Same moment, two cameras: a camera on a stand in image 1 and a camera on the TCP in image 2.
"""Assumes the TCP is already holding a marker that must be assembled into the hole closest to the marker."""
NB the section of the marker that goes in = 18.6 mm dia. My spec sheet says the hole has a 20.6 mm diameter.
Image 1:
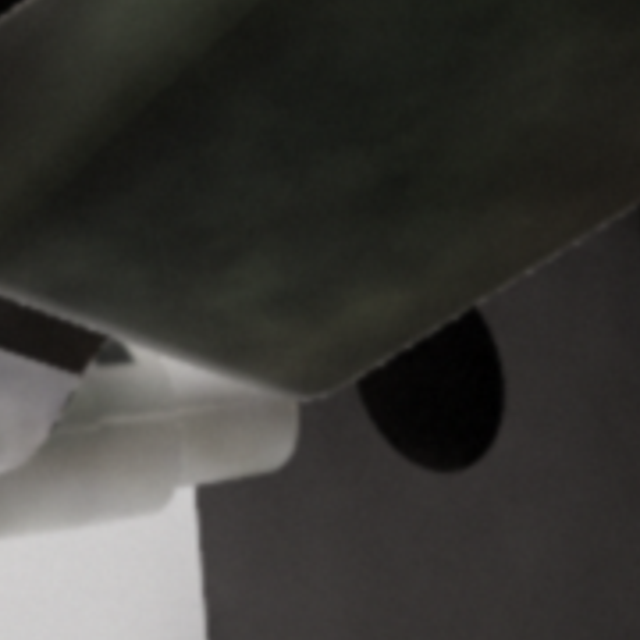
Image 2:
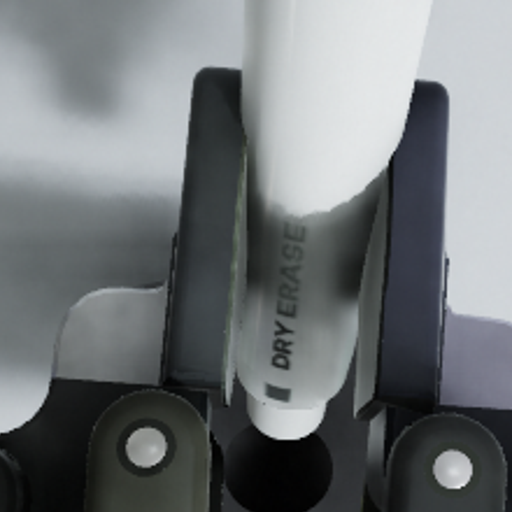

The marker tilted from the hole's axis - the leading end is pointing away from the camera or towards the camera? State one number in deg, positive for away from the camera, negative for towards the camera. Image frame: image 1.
-1
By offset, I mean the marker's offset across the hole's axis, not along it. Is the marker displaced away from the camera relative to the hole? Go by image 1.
Yes
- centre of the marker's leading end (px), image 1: x=261, y=401
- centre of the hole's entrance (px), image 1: x=421, y=367
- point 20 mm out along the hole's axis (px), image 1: x=247, y=390
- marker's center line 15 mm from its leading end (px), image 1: x=122, y=418
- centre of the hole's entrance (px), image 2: x=277, y=466
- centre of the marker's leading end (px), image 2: x=285, y=408
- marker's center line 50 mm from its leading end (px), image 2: x=311, y=203
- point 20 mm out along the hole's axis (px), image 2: x=282, y=411
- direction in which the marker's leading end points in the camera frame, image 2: [-0.08, 0.59, 0.80]
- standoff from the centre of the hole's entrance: 17.8 mm
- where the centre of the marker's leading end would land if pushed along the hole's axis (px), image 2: x=281, y=458
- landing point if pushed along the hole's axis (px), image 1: x=414, y=381
